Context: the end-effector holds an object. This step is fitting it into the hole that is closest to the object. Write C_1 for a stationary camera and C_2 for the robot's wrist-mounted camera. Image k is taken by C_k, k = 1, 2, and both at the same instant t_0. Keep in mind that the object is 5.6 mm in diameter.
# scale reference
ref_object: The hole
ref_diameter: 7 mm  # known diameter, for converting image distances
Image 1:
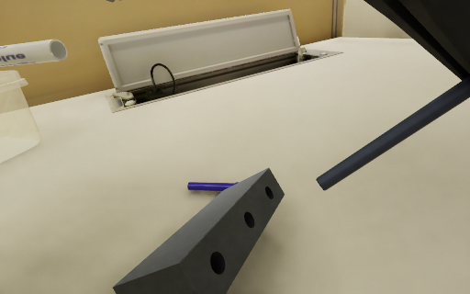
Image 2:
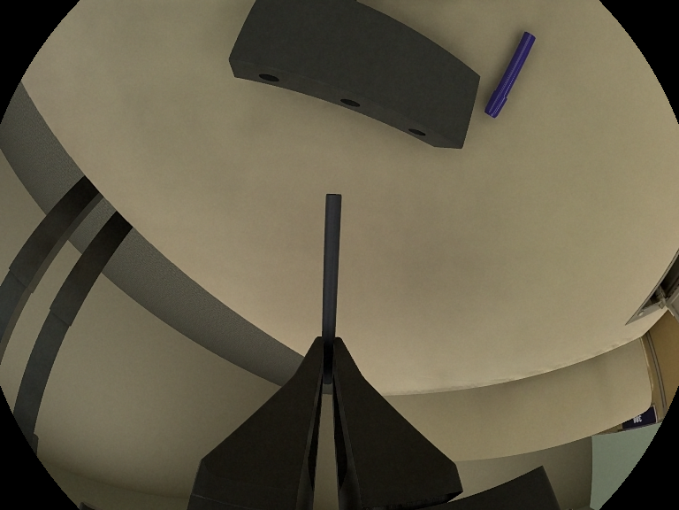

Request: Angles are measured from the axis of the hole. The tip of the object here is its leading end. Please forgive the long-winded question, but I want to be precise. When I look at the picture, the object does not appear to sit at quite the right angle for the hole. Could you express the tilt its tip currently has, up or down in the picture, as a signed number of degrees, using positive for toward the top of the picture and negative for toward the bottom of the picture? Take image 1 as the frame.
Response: -11°

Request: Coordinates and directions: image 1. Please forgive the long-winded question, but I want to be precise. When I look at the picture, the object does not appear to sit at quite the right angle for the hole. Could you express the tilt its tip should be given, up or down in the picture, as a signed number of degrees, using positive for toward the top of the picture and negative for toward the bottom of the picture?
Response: +11°

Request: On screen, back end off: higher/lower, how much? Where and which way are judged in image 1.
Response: Higher, 11°

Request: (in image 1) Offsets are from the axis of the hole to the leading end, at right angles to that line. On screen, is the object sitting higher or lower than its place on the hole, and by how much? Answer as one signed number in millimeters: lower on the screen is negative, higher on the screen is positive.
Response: +2.1 mm

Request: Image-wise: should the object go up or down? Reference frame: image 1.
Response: Down

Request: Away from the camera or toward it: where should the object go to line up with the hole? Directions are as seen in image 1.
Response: Toward it

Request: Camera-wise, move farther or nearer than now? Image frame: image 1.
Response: Nearer

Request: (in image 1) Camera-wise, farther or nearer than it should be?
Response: Farther

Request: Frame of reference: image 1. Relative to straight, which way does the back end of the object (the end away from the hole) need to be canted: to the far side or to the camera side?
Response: Camera side
